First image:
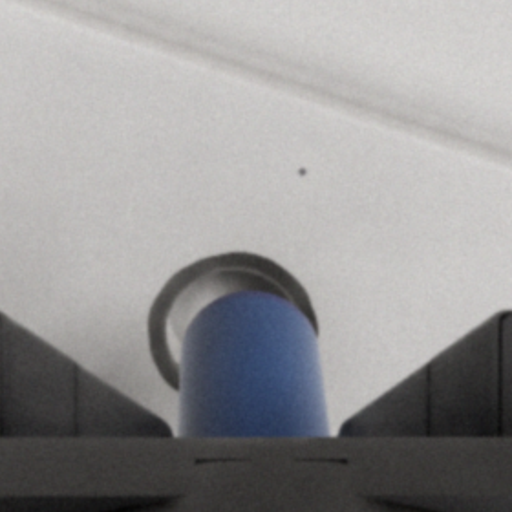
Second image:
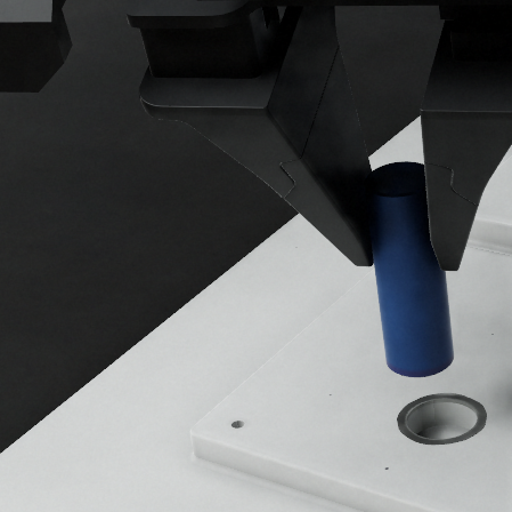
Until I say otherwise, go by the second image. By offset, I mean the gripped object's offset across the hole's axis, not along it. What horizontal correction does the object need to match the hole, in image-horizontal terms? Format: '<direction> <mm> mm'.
right 4 mm

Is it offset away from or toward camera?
Toward

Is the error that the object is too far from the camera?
No

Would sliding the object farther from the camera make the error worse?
No
